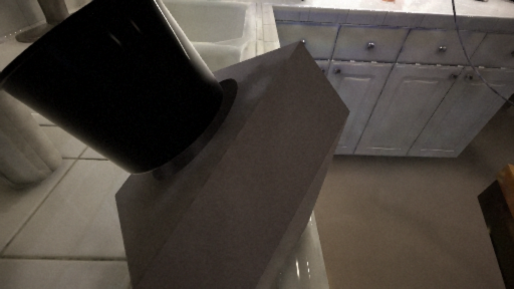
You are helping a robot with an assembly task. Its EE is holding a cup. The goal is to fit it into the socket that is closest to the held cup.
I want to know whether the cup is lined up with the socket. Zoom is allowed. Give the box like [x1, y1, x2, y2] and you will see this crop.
[0, 0, 270, 270]
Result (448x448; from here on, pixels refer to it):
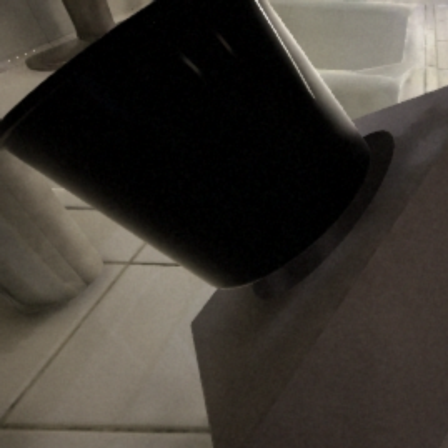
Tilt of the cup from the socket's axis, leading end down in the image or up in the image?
Down
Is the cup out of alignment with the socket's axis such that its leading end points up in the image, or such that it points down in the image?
Down
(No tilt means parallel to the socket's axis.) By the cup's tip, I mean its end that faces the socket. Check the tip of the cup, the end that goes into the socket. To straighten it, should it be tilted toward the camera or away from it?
Toward the camera
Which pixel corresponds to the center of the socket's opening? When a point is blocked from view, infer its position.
[319, 208]
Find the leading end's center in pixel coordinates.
[292, 211]
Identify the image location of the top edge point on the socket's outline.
[381, 130]
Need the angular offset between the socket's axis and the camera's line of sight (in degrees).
73.8 degrees
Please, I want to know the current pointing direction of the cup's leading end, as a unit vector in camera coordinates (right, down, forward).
[0.50, 0.65, 0.57]
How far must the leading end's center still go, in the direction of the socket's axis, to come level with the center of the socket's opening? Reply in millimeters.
6.7 mm
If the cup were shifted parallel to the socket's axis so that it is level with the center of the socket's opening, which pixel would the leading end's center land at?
[307, 222]
